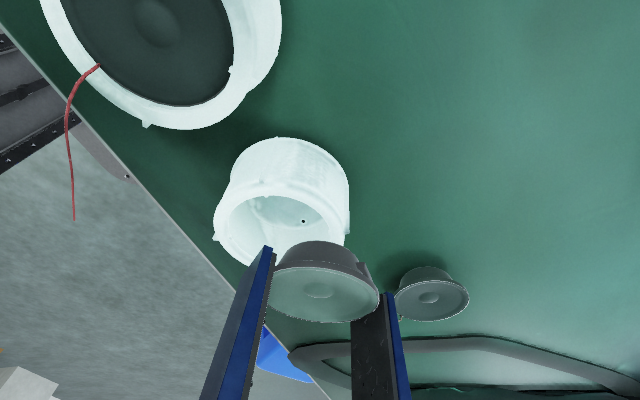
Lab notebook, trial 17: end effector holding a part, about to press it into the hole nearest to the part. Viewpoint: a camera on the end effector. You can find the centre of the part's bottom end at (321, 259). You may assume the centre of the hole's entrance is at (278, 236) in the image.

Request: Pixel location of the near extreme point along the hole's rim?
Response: (282, 196)
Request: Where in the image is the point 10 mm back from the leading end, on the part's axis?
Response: (319, 278)
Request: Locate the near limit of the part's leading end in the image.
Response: (327, 238)
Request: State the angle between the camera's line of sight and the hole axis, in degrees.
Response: 48
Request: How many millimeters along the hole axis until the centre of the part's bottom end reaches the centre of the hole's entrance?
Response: 8 mm
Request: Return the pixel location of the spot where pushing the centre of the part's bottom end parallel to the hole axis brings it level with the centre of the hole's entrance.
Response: (322, 246)
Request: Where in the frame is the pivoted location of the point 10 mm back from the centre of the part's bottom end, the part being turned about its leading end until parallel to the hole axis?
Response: (320, 276)
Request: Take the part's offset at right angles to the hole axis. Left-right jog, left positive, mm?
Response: 22 mm
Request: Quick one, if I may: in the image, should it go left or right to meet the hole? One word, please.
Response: left
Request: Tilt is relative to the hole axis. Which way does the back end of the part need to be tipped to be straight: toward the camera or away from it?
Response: The back end needs to be tipped toward the camera.
